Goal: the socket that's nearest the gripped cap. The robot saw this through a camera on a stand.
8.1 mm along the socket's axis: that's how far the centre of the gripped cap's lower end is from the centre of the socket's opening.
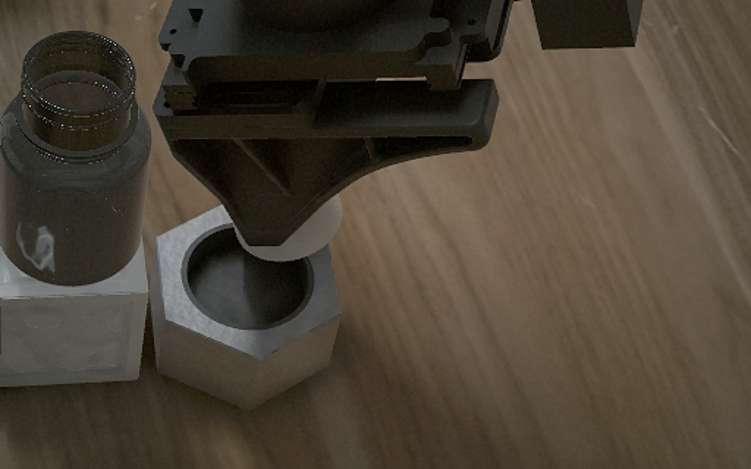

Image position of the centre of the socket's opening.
[248, 275]
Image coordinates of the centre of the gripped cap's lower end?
[289, 220]
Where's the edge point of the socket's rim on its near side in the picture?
[238, 324]
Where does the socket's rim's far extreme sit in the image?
[257, 227]
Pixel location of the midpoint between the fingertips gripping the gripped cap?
[280, 199]
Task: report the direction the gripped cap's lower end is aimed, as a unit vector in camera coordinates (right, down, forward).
[0.16, 0.66, 0.74]
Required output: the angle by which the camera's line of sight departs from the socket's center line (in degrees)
37 deg
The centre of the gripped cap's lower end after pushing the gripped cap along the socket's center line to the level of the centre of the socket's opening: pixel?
[286, 234]
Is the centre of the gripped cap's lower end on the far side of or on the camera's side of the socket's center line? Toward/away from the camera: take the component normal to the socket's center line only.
Far side
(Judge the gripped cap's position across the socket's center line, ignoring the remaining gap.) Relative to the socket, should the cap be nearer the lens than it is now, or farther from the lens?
Nearer
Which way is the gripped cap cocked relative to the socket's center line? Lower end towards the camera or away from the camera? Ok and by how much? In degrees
Towards, 2 deg
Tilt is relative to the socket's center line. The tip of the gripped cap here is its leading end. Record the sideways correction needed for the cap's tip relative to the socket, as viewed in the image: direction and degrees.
Left, 19°
